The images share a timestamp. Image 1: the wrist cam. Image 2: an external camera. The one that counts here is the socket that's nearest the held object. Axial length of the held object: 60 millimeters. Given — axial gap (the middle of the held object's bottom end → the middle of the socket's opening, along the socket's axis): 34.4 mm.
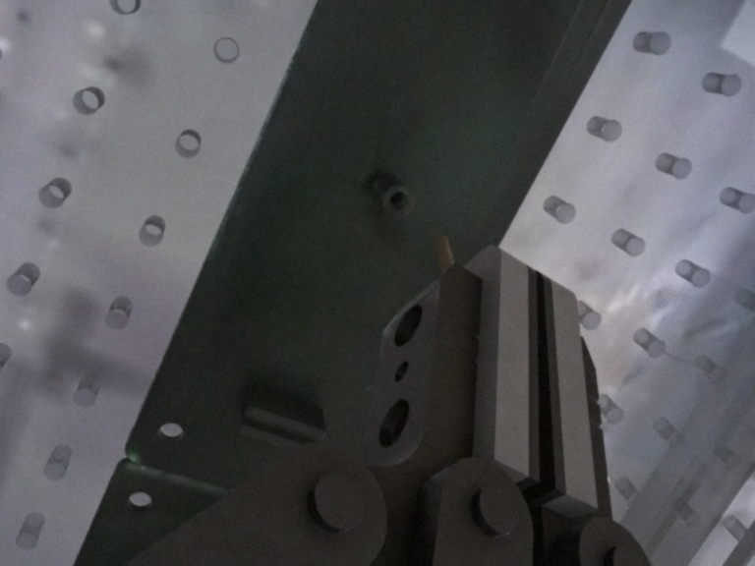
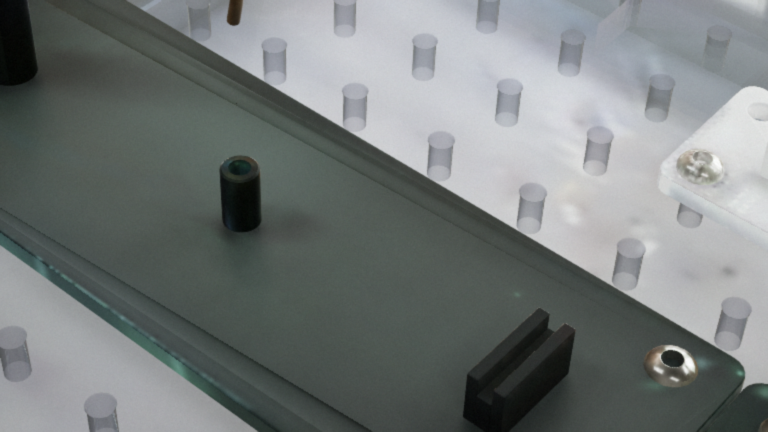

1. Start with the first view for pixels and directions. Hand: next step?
Tilt the held object's tail end 6.4 deg right and 11.0 deg up in the image, pivoting on its leading end. Shift the held object 1.6 mm left. Then slide it straight in.
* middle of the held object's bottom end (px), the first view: (441, 240)
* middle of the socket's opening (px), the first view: (399, 201)
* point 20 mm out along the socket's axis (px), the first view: (417, 223)
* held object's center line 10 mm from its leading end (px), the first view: (447, 265)
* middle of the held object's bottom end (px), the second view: (233, 21)
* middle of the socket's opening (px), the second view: (239, 167)
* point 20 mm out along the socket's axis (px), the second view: (236, 88)
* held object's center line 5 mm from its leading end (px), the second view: (236, 2)
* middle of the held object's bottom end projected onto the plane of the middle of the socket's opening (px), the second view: (239, 161)
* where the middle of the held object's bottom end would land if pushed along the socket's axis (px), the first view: (405, 198)
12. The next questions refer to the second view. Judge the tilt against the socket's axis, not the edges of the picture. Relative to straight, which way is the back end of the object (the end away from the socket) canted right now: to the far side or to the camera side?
Camera side
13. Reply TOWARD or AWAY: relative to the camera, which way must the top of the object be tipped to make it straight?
AWAY
